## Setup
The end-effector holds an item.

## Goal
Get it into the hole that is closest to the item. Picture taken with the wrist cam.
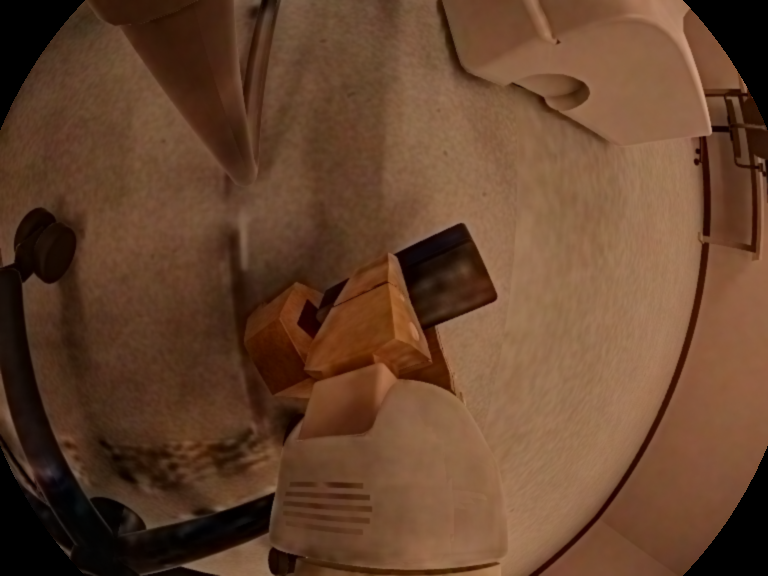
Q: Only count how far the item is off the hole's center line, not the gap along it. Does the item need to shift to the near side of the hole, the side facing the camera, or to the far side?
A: near
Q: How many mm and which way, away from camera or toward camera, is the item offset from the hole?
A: 4 mm away from the camera.
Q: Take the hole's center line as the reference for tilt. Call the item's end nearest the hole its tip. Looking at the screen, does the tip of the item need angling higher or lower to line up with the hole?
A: Lower
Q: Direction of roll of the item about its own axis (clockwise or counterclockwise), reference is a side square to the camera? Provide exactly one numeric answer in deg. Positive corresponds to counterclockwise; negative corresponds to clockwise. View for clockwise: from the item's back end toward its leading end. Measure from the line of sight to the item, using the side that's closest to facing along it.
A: +32
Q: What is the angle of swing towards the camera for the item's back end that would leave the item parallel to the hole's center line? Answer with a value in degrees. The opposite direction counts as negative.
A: 0
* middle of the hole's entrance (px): (324, 331)
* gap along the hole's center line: 1.2 cm
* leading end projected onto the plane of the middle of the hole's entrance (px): (327, 331)
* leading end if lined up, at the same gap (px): (335, 325)
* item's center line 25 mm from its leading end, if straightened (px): (361, 310)
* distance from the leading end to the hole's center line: 0.4 cm
